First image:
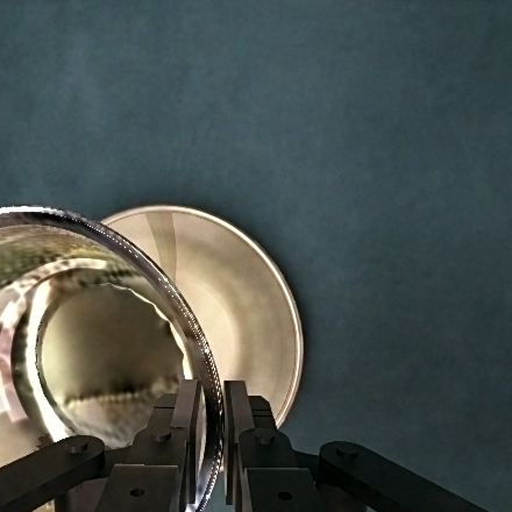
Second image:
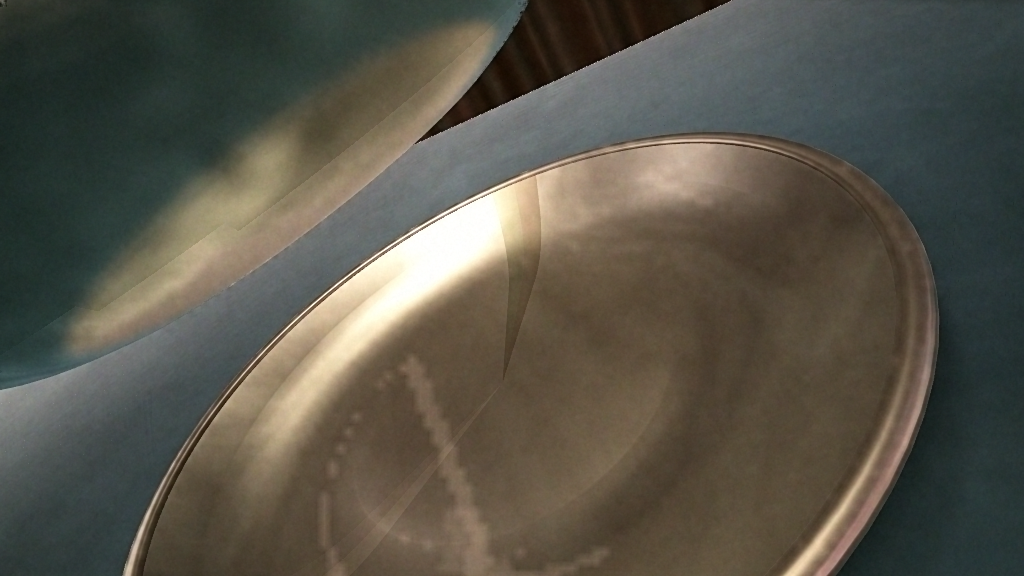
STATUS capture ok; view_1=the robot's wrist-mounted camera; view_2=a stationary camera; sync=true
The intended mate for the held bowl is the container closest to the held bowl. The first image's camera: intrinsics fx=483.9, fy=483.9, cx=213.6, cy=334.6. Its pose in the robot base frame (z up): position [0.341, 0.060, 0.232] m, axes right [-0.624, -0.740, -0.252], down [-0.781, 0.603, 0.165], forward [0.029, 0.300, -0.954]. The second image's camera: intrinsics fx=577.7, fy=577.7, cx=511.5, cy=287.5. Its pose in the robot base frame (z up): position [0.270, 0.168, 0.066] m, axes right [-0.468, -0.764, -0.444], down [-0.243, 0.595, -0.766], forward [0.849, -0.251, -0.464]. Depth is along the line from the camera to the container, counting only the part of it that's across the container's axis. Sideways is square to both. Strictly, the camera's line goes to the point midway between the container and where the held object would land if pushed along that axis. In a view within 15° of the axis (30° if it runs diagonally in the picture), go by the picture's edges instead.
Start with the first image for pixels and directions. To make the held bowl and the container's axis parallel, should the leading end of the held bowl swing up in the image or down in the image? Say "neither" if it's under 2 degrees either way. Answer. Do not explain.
neither

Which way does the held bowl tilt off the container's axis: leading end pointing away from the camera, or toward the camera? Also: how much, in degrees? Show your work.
If it were straight, the held bowl would be seen about 30° from end-on
It's seen about 35° from end-on
Its rear end leans 35 - 30 = 5° away from the camera, so its leading end points toward the camera
So: Toward, 5 degrees

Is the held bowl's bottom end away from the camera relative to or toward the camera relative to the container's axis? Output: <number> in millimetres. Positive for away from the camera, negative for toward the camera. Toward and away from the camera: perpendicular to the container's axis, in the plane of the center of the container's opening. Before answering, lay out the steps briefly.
The first image: leading end at x=108, y=367, container at x=161, y=347
The second image: leading end at x=296, y=175, container at x=467, y=328
Let g be the gap along the axis, d the offset away from the first image's camera, and s the offset downward in the first image
s ≈ -2.9 mm
In the first image it looks 23.1 mm out along the axis: 0.4 g + 0.92 d + 0.01 s = 23.1
In the second image it looks 33.9 mm out along the axis: 0.88 g + 0.02 d - 0.48 s = 33.9
Solving: g = 36.7 mm, d = 9.2 mm
So: 9.2
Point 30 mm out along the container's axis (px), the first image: x=136, y=361
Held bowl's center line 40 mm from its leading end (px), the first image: x=47, y=399
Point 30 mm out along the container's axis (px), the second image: x=374, y=186
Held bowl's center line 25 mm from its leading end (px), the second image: x=165, y=22
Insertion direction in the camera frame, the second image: [0.44, 0.77, 0.46]
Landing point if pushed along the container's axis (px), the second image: x=421, y=349
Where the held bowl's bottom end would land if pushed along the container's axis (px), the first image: x=143, y=350

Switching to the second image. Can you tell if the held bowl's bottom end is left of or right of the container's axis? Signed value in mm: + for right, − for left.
-8.8
